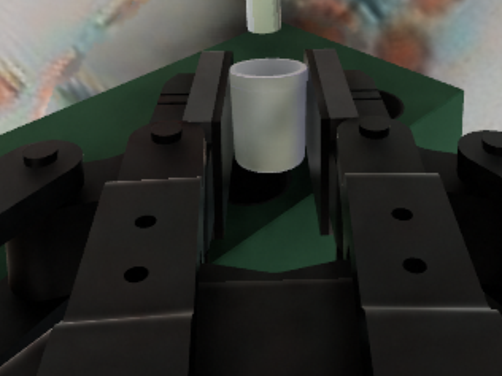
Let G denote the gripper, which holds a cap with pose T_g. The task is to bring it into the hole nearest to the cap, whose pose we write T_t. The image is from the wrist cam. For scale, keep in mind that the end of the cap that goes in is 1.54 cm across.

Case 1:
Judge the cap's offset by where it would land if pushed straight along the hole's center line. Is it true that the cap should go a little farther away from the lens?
No

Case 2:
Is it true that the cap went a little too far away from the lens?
Yes

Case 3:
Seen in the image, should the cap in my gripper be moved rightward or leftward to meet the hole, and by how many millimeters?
Leftward, 4 mm

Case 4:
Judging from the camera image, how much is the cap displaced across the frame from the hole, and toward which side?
4 mm toward the right

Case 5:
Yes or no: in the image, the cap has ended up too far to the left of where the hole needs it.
No

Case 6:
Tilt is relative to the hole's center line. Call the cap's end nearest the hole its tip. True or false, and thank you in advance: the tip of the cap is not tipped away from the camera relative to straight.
True
